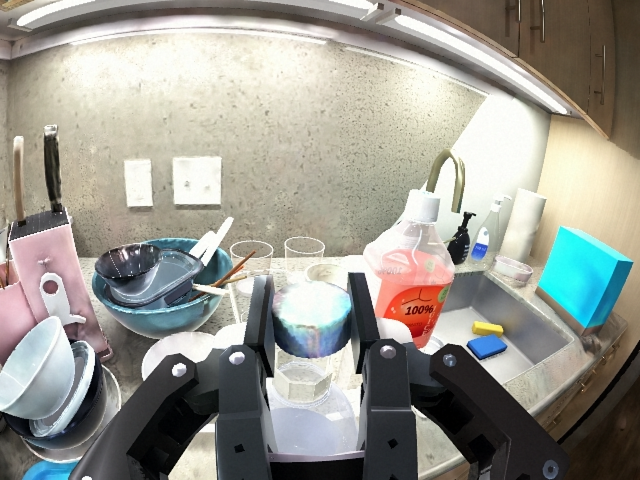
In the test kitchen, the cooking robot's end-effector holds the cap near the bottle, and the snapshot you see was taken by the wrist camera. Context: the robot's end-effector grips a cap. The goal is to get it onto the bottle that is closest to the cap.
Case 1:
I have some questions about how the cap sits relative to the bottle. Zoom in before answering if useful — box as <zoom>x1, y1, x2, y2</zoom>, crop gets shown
<zoom>250, 270, 400, 420</zoom>
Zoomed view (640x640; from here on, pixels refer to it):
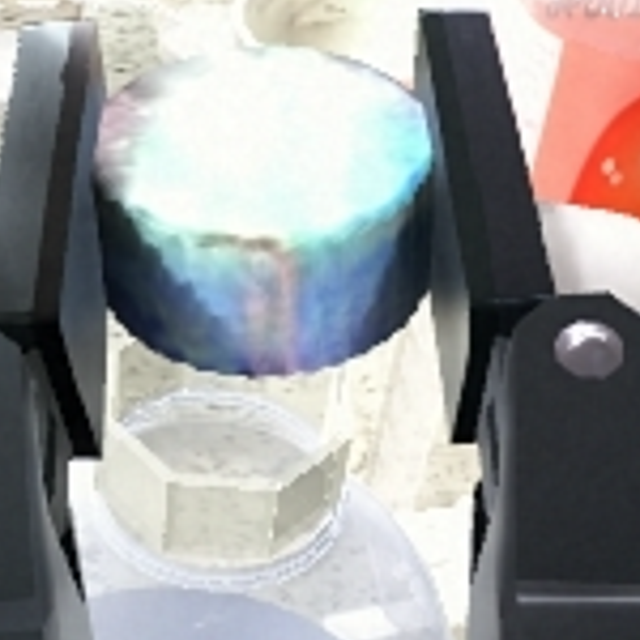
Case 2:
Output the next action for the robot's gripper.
Swing the cap's back end 7° right, pivoting on its lower end. Shift the cap 2.2 mm left and 3.4 mm to the near side. Then push it straight on.
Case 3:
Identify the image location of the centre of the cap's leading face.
(264, 260)
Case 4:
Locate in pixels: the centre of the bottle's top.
(227, 391)
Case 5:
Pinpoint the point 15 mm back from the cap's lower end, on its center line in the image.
(261, 138)
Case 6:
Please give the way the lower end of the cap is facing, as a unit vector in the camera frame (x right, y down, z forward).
[0.01, 0.93, 0.37]
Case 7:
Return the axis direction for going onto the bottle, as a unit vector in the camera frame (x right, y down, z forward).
[-0.11, 0.92, 0.38]
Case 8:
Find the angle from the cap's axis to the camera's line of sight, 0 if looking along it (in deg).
50°
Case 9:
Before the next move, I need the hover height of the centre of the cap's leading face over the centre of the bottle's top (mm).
16.3 mm
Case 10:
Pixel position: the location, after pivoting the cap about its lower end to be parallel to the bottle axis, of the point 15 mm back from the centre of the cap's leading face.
(280, 140)
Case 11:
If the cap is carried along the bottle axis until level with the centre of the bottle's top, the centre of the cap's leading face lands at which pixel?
(250, 371)
